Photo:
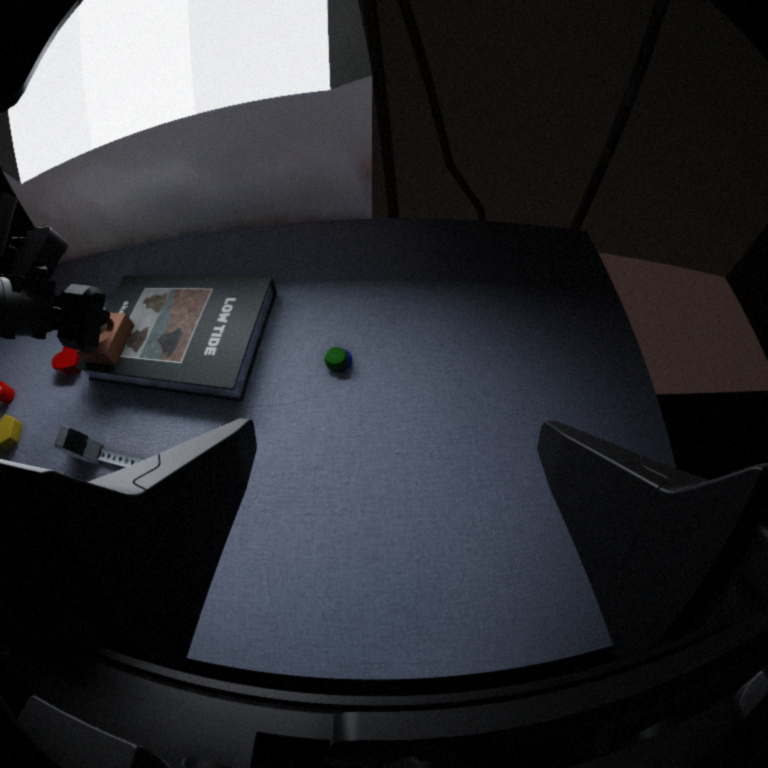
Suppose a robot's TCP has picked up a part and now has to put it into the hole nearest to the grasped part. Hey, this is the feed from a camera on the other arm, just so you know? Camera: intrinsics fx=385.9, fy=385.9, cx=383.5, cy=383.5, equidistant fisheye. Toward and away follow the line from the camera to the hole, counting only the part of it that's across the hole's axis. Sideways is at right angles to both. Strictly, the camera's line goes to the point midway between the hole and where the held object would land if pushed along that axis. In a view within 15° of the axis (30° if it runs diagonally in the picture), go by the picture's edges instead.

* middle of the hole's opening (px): [101, 330]
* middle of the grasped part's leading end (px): [100, 328]
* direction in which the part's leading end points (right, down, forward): [-0.01, 0.50, 0.86]
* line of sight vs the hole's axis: 53°
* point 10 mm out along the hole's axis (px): [97, 325]
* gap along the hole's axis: 4.8 mm
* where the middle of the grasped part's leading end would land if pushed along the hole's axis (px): [102, 330]
